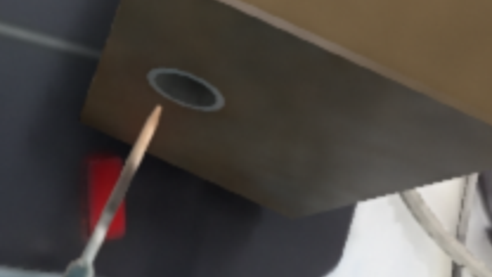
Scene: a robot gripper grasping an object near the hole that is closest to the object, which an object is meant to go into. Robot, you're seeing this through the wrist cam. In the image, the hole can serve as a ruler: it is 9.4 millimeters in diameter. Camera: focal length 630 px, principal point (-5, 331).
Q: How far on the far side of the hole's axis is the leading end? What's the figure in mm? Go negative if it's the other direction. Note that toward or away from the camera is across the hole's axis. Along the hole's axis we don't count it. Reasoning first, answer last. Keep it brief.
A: Leading end at (159, 105), hole at (185, 90)
Gap along the axis ≈ 4.8 mm
Pushed straight in, it lands at (174, 73)
Its miss has a component of 11.3 px towards the camera
Scale that way ≈ 2.83 px/mm
Offset = 11.3 / 2.83 = 4.0 mm
=> -4.0
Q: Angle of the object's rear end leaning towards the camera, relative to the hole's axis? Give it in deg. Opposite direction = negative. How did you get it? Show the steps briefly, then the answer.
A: If it were straight, the object would be seen about 71° from end-on
It's seen about 75° from end-on
Its rear end leans 75 - 71 = 4° away from the camera, so its leading end points towards the camera
=> -4
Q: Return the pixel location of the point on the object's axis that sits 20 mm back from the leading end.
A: (97, 238)
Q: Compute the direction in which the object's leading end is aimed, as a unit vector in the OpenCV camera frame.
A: [0.41, -0.90, -0.15]
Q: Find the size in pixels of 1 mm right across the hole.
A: 7.0
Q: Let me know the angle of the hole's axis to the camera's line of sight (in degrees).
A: 69°
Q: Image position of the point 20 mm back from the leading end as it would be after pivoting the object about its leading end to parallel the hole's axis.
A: (98, 237)
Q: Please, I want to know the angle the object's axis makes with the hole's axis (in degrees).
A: 4°
